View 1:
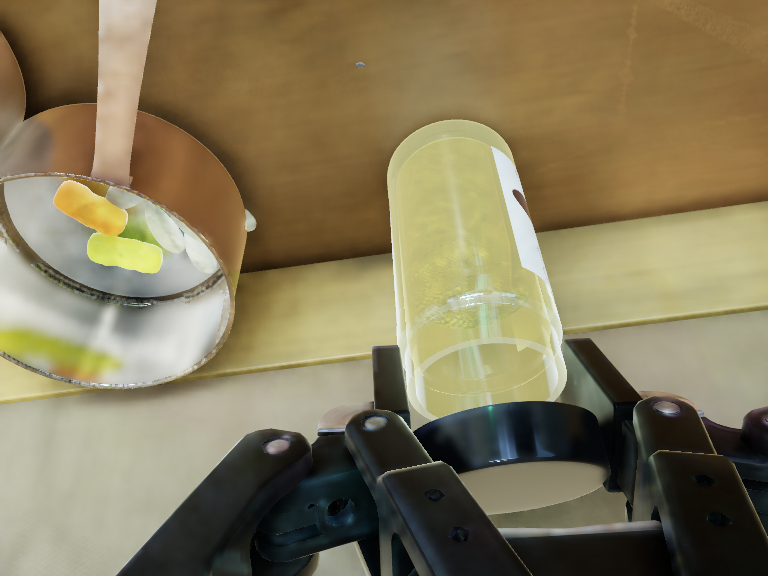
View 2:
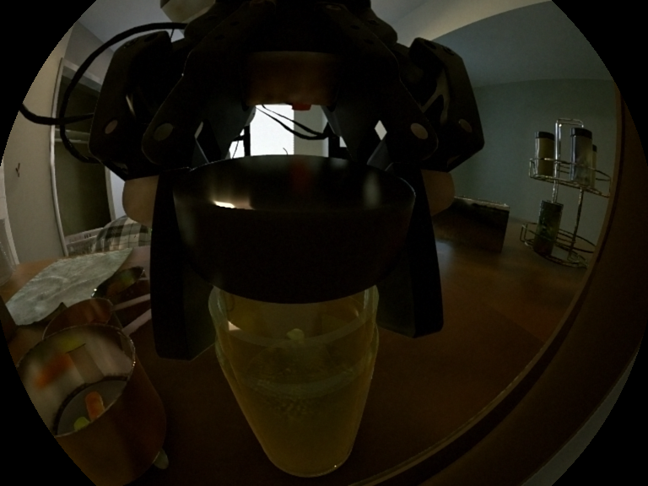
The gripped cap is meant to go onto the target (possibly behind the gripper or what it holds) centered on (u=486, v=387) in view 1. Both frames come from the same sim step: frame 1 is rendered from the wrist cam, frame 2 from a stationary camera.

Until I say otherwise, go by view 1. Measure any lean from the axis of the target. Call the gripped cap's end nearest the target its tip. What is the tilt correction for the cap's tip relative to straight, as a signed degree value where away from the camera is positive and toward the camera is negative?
+11°

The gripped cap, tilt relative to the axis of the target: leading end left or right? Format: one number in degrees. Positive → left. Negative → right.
0
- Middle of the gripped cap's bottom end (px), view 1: (498, 437)
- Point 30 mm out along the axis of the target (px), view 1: (507, 506)
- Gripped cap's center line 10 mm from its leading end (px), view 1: (506, 482)
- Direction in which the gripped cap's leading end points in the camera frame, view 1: [-0.08, -0.85, 0.53]
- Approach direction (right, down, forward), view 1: [-0.03, -0.73, 0.68]
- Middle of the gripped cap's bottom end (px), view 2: (292, 227)
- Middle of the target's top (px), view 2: (292, 287)
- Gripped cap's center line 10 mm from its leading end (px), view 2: (294, 180)
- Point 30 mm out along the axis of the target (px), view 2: (287, 148)
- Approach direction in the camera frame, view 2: [0.00, 0.94, 0.33]
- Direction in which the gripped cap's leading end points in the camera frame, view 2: [-0.08, 0.87, 0.49]
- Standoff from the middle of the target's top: 14 mm
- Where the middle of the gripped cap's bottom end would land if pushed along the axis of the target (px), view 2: (295, 287)
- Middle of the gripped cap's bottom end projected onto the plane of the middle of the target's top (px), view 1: (489, 386)
